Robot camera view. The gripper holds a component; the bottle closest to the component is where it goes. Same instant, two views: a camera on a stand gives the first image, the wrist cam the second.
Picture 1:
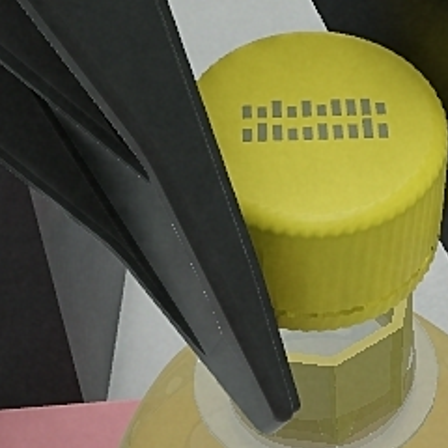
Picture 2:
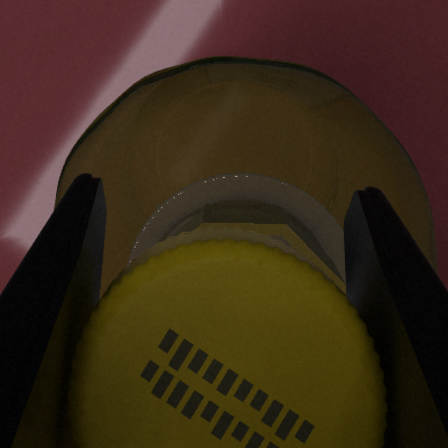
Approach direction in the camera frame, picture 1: [0.01, 0.72, 0.69]
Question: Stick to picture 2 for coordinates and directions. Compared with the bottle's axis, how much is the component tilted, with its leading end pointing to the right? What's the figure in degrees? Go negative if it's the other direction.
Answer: -1.6
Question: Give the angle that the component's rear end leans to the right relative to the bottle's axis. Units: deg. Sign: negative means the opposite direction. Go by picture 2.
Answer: 1.6
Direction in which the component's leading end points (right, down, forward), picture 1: [-0.03, 0.64, 0.76]
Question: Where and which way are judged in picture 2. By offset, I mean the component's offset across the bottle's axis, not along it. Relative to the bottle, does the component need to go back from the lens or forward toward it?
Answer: Forward toward the lens, 3.1 mm.
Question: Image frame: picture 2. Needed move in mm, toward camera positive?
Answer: 3.1 mm
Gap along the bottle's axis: 6.5 mm
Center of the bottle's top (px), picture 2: (243, 325)
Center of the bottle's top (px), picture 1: (311, 284)
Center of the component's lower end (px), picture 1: (311, 225)
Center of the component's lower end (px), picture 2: (222, 367)
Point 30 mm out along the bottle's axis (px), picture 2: (249, 409)
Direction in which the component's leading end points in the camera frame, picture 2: [0.05, 0.16, 0.99]
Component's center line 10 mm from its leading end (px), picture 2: (224, 384)
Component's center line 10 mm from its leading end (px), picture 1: (312, 174)
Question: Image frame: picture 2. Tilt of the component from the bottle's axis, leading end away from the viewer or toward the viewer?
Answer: Away
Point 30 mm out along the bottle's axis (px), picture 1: (300, 105)
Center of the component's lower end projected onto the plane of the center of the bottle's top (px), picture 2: (222, 351)
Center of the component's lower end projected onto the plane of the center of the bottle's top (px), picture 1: (313, 260)
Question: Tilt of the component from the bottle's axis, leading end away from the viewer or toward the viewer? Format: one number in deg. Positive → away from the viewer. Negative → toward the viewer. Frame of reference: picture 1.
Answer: 6.2
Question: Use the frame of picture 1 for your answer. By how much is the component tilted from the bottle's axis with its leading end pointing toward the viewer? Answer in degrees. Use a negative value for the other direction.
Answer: -6.2
